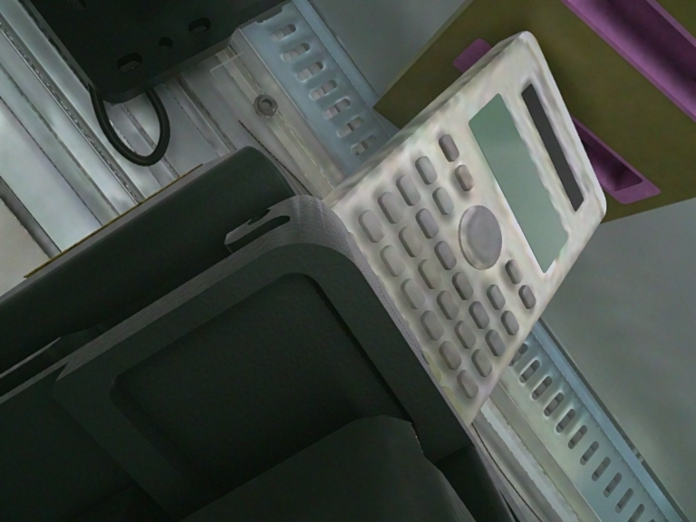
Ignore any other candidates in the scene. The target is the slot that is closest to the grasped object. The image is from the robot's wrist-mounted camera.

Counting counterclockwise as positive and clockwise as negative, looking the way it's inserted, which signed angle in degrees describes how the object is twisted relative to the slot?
-16°
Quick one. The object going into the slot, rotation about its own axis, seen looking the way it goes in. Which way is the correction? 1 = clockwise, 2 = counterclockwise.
2
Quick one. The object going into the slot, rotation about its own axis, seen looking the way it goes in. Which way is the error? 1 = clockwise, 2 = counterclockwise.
1
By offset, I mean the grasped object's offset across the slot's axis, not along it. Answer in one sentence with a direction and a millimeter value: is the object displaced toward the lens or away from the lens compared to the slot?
It is displaced 15 mm toward the lens.
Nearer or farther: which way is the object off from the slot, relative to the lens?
Nearer
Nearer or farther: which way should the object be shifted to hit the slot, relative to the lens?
Farther
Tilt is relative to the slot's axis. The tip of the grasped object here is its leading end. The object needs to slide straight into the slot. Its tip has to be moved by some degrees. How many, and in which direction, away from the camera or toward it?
18 degrees, toward the camera.
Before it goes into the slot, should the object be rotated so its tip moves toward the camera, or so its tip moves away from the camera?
It should be rotated so its tip moves toward the camera.
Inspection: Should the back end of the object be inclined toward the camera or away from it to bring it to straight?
The back end should be inclined 18° away from the camera.
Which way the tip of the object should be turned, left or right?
It should be turned to the left.
